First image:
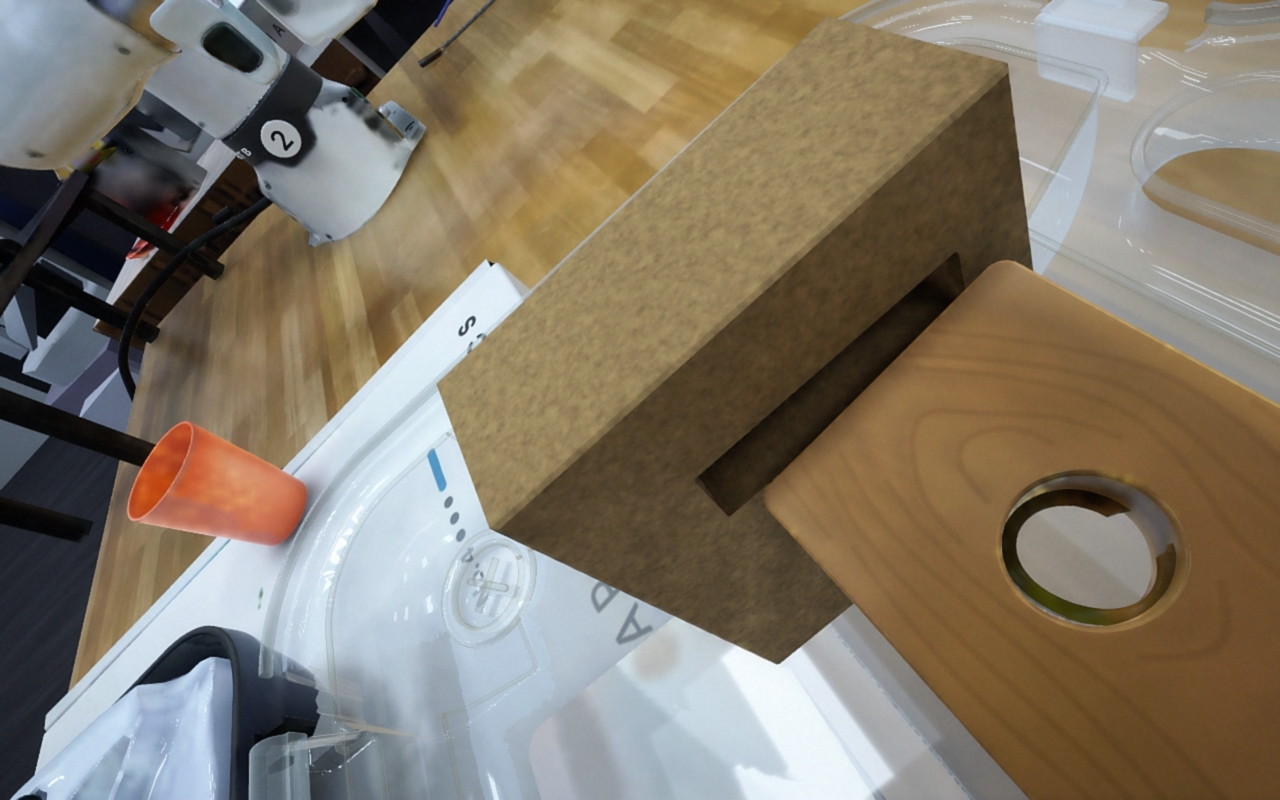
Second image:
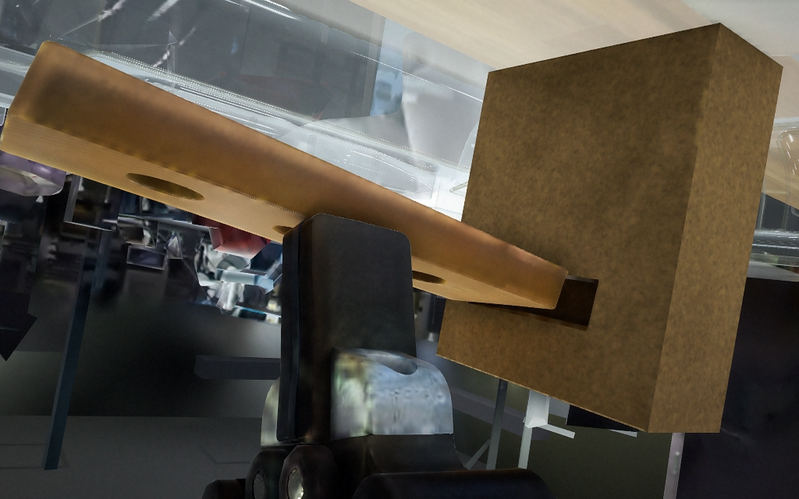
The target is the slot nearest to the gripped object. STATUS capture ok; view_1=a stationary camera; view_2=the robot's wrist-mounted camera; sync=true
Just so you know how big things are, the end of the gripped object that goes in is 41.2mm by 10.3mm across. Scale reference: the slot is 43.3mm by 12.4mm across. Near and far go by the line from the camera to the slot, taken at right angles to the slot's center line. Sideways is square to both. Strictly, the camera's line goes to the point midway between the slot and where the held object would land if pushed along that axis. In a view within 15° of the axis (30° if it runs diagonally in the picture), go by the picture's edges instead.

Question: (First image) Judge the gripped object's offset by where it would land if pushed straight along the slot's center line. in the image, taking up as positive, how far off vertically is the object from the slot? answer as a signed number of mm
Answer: +3 mm
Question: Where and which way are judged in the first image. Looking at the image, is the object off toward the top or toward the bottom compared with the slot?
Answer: It's off toward the top of the image.
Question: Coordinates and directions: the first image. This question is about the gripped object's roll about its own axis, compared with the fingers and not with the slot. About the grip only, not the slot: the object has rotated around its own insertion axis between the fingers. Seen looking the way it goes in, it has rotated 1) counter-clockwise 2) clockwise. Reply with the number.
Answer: 2
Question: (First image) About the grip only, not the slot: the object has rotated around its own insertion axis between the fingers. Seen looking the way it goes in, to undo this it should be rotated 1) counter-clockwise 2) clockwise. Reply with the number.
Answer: 1
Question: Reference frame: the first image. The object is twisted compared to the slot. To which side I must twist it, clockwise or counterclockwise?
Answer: Clockwise
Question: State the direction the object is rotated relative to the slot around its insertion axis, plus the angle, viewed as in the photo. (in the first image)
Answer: counterclockwise, 5°
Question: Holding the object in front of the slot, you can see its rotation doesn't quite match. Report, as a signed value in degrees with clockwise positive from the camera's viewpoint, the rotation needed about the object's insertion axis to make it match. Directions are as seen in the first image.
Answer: +5 degrees
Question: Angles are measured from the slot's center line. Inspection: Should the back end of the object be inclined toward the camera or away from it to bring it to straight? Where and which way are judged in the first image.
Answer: The back end should be inclined 9° toward the camera.
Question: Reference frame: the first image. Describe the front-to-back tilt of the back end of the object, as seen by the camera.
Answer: Leaning away from the camera
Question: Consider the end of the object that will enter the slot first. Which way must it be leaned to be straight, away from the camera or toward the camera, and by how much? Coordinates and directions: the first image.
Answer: Away from the camera, 9°
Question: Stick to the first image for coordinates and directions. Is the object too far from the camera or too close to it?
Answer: Too far from the camera, by 1 mm.
